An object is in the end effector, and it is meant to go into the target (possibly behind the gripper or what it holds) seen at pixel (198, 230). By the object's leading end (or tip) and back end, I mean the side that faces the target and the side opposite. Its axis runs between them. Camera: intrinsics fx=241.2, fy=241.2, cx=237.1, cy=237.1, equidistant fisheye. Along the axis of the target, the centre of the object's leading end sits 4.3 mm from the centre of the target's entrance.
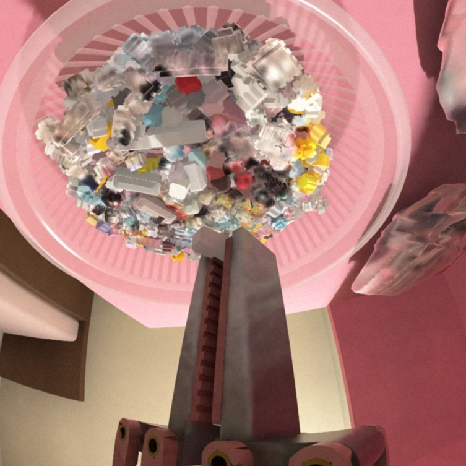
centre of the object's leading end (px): (221, 240)
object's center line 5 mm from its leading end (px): (221, 252)
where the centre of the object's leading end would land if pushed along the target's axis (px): (220, 230)
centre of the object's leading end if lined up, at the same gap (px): (198, 240)
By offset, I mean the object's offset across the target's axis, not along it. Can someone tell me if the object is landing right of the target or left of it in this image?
It's landing right of it.
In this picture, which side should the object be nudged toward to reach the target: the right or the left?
It should be nudged toward the left.
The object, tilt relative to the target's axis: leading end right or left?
right
